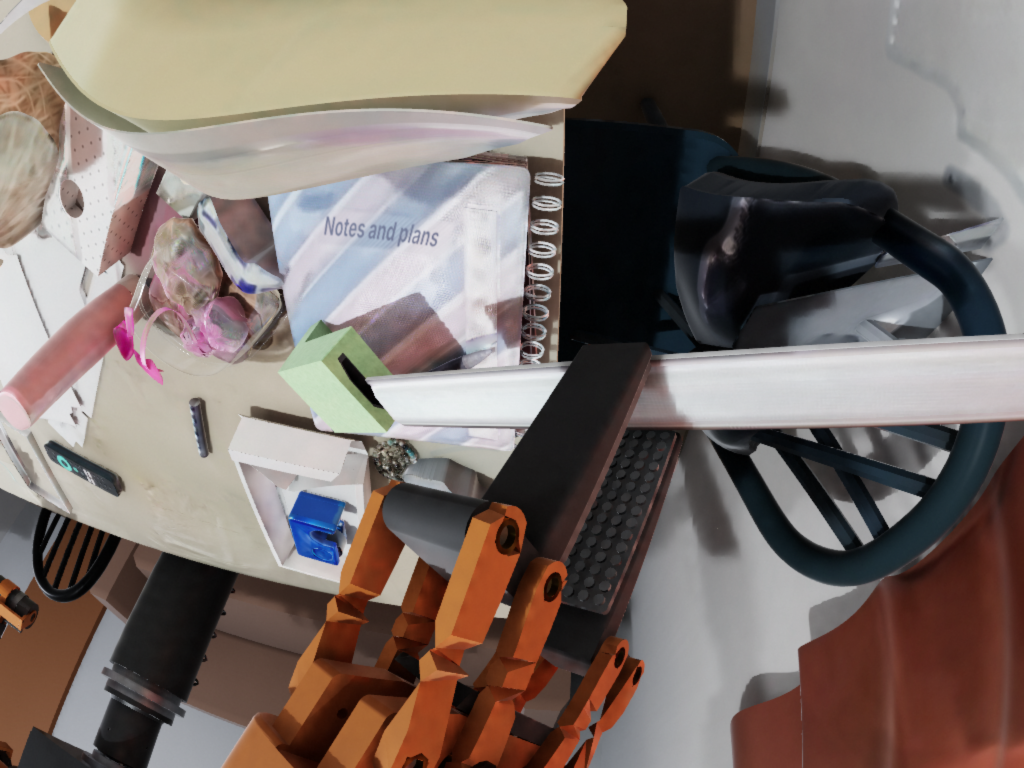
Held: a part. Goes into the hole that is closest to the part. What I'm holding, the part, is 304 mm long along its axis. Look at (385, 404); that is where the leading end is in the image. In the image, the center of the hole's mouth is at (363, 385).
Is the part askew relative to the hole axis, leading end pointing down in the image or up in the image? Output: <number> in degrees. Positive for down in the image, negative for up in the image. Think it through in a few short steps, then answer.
Leading end at (385, 404)
50 mm back along its center line: (467, 402)
If it were straight, that would be at (458, 398)
The difference has a component of 5.8 px down in the image
At about 2.66 px/mm, that's 5.8 / 2.66 = 2.2 mm
Its rear end leans asin(2.2 / 50) = 3° that way, so its leading end points up in the image
Final answer: -3
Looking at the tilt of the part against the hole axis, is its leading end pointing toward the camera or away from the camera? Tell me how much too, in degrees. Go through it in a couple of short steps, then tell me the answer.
Leading end at (385, 404)
50 mm back along its center line: (467, 402)
If it were straight, that would be at (458, 398)
The difference has a component of 9.4 px away from the camera
At about 1.96 px/mm, that's 9.4 / 1.96 = 4.8 mm
Its rear end leans asin(4.8 / 50) = 6° that way, so its leading end points toward the camera
Final answer: 6° toward
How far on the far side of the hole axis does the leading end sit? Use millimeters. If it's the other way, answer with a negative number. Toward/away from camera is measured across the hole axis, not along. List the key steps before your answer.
Leading end at (385, 404), hole at (363, 385)
Gap along the axis ≈ 28.5 mm
Pushed straight in, it lands at (353, 406)
Its miss has a component of 12.2 px toward the camera
Scale that way ≈ 1.71 px/mm
Offset = 12.2 / 1.71 = 7.1 mm
Final answer: -7.1
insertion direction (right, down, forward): [-0.74, 0.08, 0.67]
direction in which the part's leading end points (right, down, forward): [-0.80, 0.04, 0.59]
